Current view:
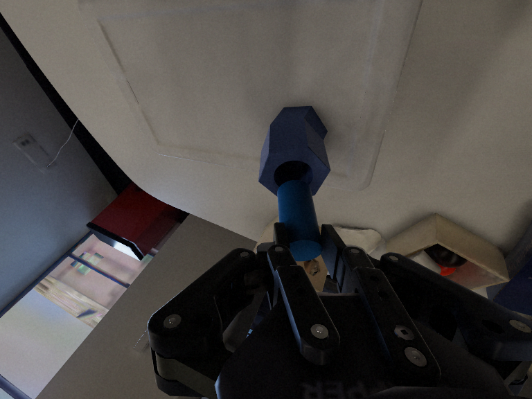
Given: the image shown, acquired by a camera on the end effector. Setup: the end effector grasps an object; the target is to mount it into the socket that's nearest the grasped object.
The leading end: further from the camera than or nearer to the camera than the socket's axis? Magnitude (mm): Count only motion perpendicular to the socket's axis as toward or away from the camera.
further, 10.3 mm
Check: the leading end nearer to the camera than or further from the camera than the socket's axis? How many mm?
further, 10.3 mm
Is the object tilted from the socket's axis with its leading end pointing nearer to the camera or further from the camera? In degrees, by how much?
nearer, 2°
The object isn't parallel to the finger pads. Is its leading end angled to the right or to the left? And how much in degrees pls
left, 1°
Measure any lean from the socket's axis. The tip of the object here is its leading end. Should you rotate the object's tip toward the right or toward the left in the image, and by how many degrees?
Toward the right, 3°
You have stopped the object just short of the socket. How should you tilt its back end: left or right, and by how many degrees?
Left, 3°
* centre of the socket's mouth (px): [293, 176]
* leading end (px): [293, 191]
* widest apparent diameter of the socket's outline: 40 px
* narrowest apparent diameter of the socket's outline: 30 px
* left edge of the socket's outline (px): [273, 178]
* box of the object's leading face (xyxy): [277, 179, 310, 203]
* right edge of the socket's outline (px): [313, 175]
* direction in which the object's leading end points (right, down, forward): [-0.02, -0.73, 0.68]
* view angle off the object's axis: 46°
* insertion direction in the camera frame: [0.04, -0.72, 0.70]
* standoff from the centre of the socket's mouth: 8.6 mm
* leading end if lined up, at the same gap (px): [293, 183]
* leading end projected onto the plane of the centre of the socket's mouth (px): [293, 185]
